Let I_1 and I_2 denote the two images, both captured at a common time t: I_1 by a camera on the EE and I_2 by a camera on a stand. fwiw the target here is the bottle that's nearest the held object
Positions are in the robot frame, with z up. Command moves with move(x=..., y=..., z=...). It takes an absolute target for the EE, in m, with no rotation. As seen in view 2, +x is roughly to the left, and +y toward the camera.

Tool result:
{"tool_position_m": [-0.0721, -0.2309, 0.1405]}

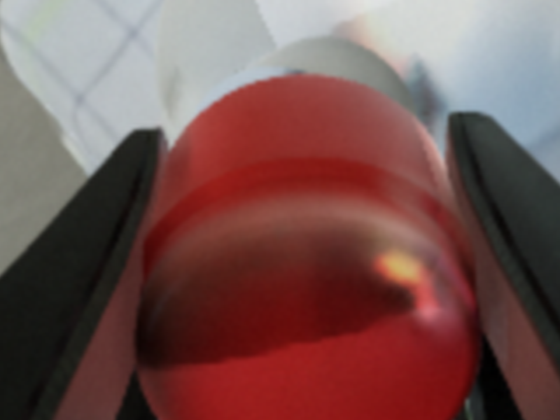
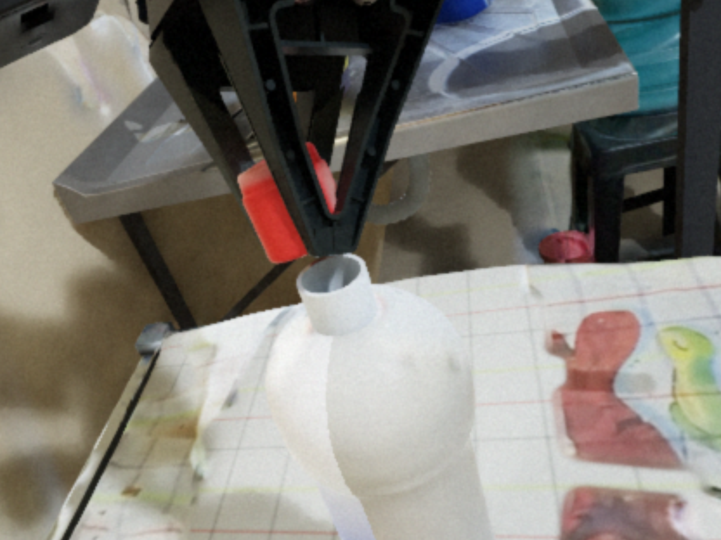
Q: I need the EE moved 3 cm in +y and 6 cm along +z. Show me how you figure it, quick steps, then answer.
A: Now at [-0.0721, -0.2309, 0.1405]
Move by [0.0000, 0.0300, 0.0600]
x: -0.0721 + 0.0000 = -0.0721
y: -0.2309 + 0.0300 = -0.2009
z: 0.1405 + 0.0600 = 0.2005
Final answer: move(x=-0.0721, y=-0.2009, z=0.2005)
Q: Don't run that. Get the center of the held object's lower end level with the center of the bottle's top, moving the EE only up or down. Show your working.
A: Now at [-0.0721, -0.2309, 0.1405]
Move by [0.0000, 0.0000, -0.0088]
x: -0.0721 + 0.0000 = -0.0721
y: -0.2309 + 0.0000 = -0.2309
z: 0.1405 - 0.0088 = 0.1317
Final answer: move(x=-0.0721, y=-0.2309, z=0.1317)
